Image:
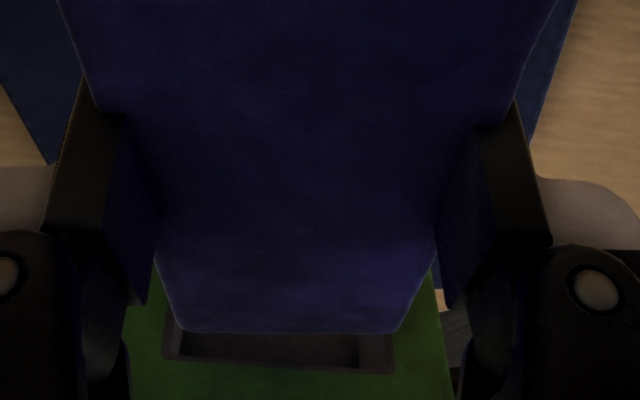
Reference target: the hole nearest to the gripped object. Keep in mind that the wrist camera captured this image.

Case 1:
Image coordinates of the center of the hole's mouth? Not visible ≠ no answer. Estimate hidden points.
(282, 302)

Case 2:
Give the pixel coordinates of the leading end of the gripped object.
(290, 277)

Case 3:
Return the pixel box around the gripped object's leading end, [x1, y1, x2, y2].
[186, 224, 389, 337]

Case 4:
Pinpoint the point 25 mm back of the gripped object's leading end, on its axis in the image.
(293, 220)

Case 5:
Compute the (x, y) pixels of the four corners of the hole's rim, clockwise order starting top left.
(188, 241), (376, 259), (387, 370), (167, 355)

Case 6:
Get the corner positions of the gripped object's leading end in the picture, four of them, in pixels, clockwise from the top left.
(200, 224), (379, 228), (389, 337), (186, 335)

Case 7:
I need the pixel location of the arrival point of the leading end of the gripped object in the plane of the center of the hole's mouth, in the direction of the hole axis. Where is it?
(282, 309)

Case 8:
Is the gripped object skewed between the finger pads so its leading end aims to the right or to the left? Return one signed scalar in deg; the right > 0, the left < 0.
0

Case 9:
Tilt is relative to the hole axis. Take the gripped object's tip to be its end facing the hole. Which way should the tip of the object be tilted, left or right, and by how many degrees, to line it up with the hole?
Left, 5 degrees

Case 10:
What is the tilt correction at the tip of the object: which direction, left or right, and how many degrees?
Left, 5°

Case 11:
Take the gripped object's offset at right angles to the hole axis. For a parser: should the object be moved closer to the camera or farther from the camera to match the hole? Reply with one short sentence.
It should be moved farther from the camera.

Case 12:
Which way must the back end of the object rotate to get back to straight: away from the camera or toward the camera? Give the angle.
Away from the camera, 8°

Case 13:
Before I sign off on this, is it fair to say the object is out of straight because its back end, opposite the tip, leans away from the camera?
No

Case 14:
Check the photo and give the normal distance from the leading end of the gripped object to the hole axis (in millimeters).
1.9 mm
